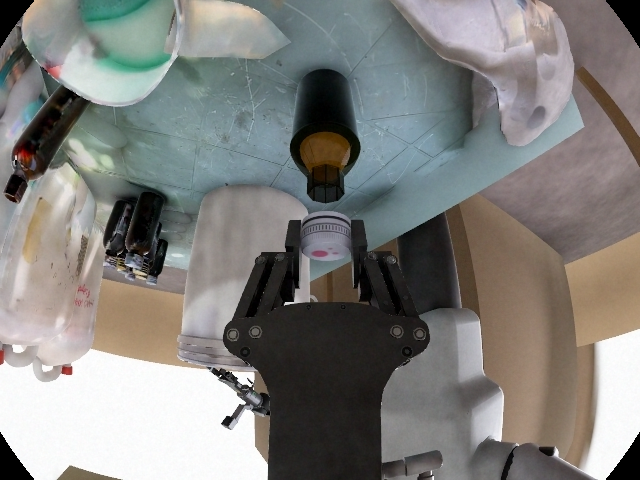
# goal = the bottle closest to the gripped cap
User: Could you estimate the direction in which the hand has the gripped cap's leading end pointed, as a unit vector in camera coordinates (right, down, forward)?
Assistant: [0.01, -0.90, 0.43]
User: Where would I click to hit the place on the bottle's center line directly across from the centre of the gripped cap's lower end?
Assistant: (326, 222)
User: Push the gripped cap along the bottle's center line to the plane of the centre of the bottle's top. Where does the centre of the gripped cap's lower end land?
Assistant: (325, 195)
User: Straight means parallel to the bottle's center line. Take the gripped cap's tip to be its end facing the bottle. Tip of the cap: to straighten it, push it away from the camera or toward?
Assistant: Toward
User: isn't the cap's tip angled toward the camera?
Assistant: no
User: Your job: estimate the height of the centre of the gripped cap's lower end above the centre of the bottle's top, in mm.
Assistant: 20.5
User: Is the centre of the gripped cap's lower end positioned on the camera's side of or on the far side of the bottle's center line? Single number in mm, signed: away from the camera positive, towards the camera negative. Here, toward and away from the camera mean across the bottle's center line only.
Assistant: 1.7
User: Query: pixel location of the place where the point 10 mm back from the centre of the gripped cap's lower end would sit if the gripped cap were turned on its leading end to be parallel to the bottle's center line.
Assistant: (326, 239)
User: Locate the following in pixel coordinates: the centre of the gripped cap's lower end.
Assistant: (326, 223)
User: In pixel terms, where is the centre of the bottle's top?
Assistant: (325, 193)
